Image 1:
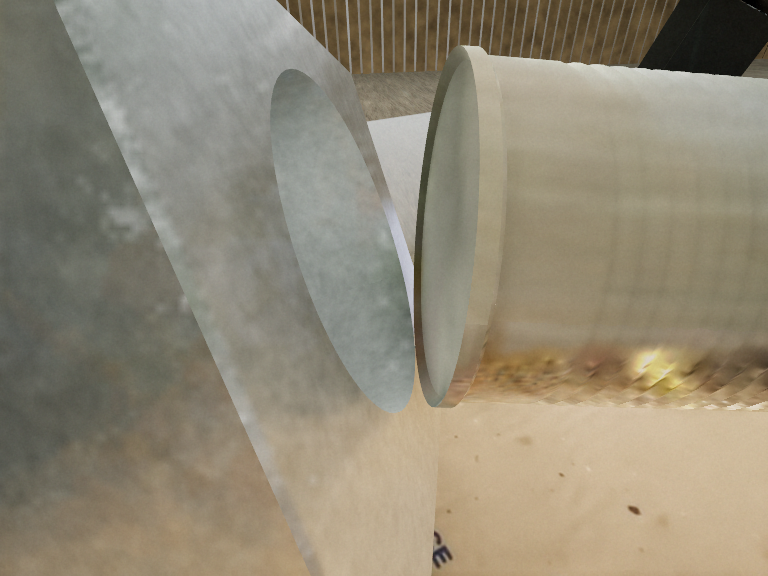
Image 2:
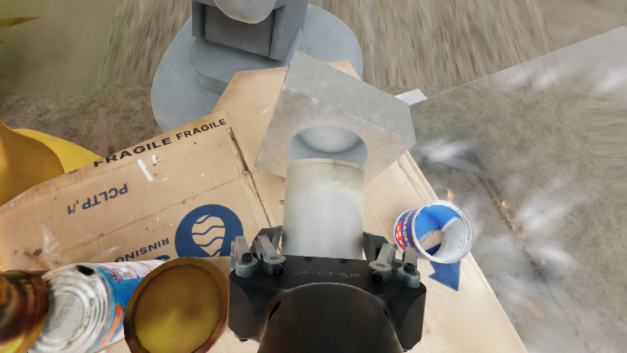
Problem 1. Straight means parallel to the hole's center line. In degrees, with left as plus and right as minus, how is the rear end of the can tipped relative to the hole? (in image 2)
-2°
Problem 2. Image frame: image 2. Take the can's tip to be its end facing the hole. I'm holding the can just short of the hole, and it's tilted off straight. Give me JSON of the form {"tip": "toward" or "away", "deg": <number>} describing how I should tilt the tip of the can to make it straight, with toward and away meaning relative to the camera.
{"tip": "away", "deg": 25}
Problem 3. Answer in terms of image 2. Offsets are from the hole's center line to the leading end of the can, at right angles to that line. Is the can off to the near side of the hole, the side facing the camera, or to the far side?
far
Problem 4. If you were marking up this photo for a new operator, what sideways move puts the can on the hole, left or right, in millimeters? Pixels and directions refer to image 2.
Right, 0.9 mm
